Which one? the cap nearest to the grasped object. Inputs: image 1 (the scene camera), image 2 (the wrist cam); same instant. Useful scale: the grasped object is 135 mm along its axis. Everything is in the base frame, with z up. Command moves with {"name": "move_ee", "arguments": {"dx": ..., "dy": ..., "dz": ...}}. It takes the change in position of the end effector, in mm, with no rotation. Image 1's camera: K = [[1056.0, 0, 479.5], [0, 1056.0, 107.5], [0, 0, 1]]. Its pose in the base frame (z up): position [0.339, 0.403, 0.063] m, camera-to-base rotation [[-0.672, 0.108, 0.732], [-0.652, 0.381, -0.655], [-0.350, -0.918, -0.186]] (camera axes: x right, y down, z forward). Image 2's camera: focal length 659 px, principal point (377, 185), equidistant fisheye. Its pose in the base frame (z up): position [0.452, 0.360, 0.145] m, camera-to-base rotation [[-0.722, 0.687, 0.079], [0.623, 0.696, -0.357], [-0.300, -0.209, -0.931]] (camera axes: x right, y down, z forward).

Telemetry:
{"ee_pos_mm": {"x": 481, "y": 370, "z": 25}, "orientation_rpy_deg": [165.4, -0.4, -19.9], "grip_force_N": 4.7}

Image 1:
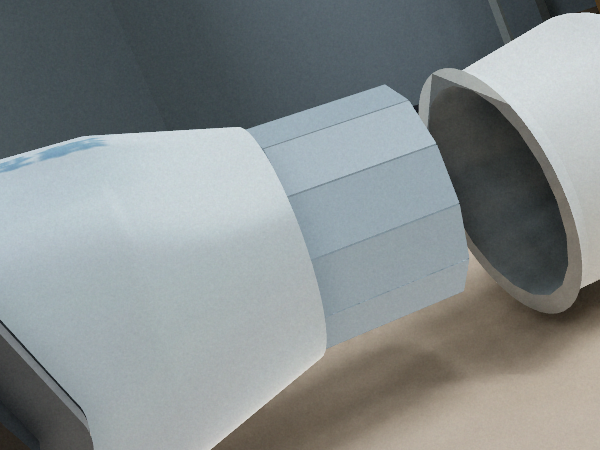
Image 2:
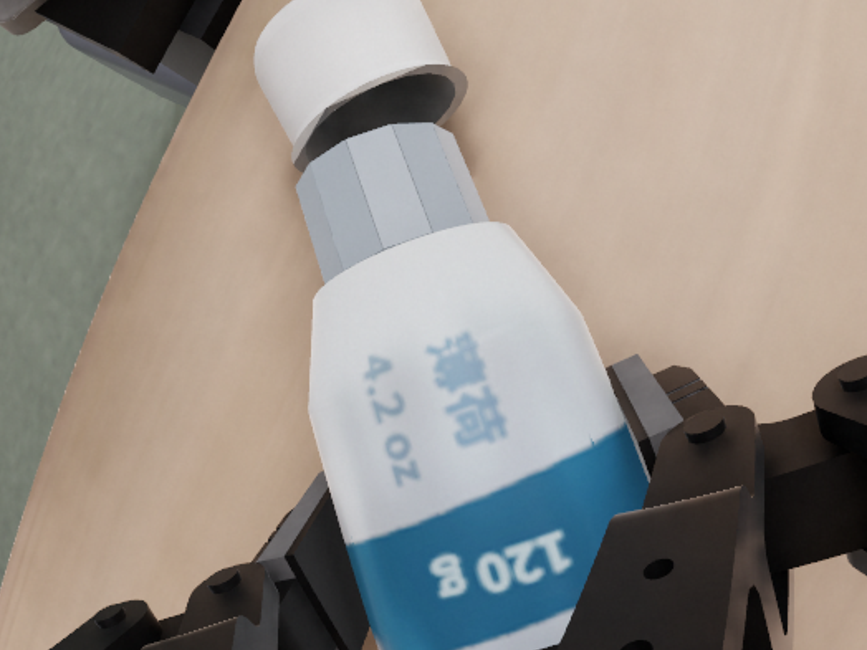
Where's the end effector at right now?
{"x": 481, "y": 370, "z": 25}

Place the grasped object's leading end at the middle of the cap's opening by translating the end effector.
{"name": "move_ee", "arguments": {"dx": -7, "dy": -8, "dz": -4}}
